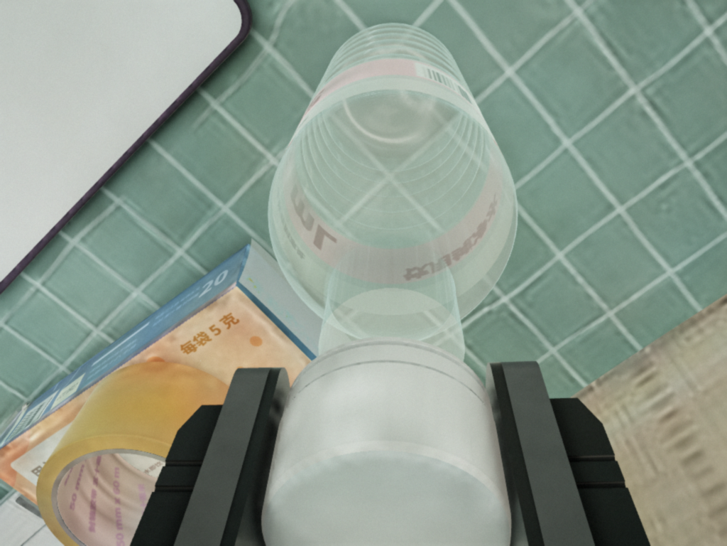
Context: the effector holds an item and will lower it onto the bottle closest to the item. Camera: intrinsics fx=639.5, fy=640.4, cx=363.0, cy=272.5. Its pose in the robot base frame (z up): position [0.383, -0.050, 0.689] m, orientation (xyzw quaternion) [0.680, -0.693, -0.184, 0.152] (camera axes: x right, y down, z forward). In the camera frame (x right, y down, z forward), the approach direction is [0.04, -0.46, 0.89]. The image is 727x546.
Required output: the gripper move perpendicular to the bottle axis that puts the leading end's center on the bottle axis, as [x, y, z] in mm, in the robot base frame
[-1.6, -0.5, 0.0]
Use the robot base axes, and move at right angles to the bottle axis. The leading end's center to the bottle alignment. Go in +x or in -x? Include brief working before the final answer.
Move right ≈ 0.5 mm, along [-0.01, -1.00, 0.00]
Move away from the camera ≈ 1.6 mm, along [-1.00, 0.01, 0.00]
x: 0.5 × -0.01 + 1.6 × -1.0 = -1.6 mm
Final answer: -x
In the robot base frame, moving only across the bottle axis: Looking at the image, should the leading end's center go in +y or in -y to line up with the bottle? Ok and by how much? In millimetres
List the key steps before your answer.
Move right ≈ 0.5 mm, along [-0.01, -1.00, 0.00]
Move away from the camera ≈ 1.6 mm, along [-1.00, 0.01, 0.00]
y: 0.5 × -1.0 + 1.6 × 0.01 = -0.5 mm
Final answer: 0.5 mm -y
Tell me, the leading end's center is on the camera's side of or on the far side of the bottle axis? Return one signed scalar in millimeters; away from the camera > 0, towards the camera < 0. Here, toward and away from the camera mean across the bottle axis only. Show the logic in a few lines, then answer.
Leading end at (387, 419), bottle at (391, 352)
Gap along the axis ≈ 19.9 mm
Pushed straight on, it lands at (388, 344)
Its miss has a component of 7.6 px towards the camera
Scale that way ≈ 4.7 px/mm
Offset = 7.6 / 4.7 = 1.6 mm
Final answer: -1.6
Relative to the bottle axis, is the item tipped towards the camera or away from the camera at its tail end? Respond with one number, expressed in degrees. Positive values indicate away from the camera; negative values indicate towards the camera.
3
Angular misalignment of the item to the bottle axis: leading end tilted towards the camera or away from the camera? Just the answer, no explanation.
towards
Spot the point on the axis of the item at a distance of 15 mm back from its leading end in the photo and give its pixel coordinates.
(386, 501)
